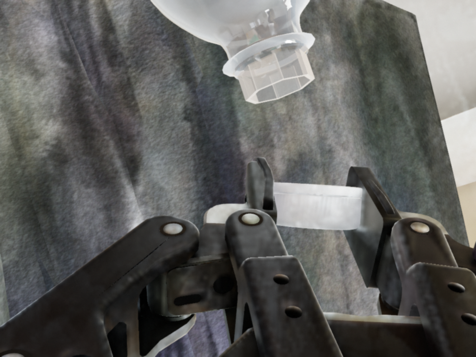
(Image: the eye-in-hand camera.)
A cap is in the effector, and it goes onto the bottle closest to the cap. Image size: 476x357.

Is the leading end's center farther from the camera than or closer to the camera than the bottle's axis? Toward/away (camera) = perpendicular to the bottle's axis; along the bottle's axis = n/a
closer
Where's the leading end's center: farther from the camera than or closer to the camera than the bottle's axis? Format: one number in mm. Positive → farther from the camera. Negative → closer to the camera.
-7.5
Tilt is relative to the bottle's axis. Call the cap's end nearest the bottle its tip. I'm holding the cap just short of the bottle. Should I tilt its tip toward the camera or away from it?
Away from the camera.
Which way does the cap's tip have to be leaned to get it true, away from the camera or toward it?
Away
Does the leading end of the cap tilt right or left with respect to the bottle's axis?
right
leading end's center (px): (313, 185)
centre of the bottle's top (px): (280, 89)
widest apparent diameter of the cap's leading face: 97 px
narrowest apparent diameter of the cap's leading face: 2 px
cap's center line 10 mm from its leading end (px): (311, 218)
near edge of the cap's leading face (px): (312, 184)
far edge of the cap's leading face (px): (314, 186)
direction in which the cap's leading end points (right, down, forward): [0.06, -1.00, 0.02]
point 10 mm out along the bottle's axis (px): (290, 118)
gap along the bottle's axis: 32.9 mm
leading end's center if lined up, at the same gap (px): (313, 186)
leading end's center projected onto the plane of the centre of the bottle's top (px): (278, 84)
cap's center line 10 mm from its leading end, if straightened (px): (324, 217)
